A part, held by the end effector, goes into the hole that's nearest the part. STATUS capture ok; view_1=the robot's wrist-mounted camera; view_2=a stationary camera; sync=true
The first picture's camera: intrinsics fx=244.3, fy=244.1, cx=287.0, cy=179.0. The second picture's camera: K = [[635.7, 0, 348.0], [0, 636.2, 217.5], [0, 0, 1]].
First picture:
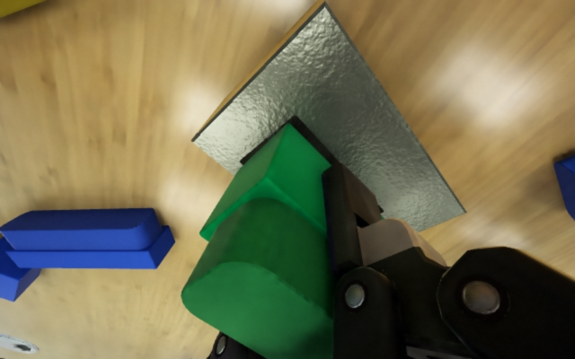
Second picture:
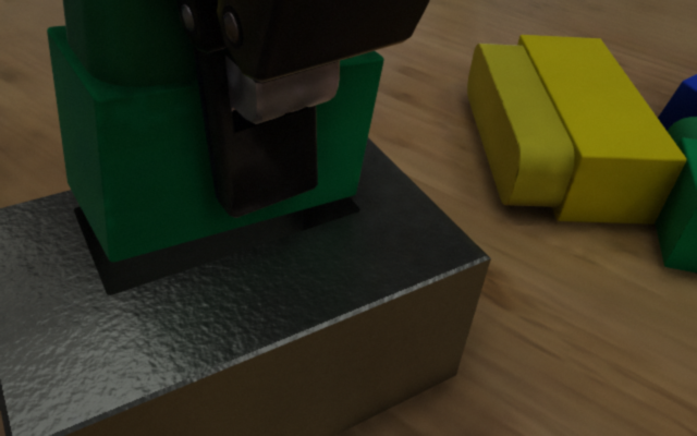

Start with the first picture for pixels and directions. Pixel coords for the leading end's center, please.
(315, 197)
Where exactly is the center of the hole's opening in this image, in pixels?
(315, 187)
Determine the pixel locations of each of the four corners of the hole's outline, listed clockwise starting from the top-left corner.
(238, 161), (295, 114), (384, 211), (329, 238)
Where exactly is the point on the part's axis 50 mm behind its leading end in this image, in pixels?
(304, 311)
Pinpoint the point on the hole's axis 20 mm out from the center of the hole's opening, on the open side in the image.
(316, 220)
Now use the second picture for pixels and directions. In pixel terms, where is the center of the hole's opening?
(220, 209)
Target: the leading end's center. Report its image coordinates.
(218, 188)
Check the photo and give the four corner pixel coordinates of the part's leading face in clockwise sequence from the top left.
(66, 181), (296, 134), (357, 194), (110, 263)
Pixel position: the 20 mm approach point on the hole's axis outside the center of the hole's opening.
(214, 144)
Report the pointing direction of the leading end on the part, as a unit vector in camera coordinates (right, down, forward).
[-0.16, 0.78, 0.61]
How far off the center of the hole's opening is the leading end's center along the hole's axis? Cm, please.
0.7 cm
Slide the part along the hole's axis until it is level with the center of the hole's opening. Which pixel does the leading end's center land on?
(220, 209)
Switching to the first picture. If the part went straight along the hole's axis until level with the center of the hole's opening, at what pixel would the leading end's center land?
(315, 187)
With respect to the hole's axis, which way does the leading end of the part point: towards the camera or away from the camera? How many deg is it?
Away, 5.1 deg
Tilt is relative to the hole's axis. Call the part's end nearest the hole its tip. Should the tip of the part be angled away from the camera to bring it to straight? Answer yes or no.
no
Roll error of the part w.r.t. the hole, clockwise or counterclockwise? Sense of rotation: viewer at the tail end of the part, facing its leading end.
Counterclockwise
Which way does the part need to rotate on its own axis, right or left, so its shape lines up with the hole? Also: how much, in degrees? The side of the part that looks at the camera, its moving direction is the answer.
Right, 3.6 deg
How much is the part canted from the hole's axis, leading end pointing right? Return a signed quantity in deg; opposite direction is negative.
3.9
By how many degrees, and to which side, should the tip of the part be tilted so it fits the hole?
3.9° to the left
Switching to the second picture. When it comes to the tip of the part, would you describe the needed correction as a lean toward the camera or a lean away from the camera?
Away
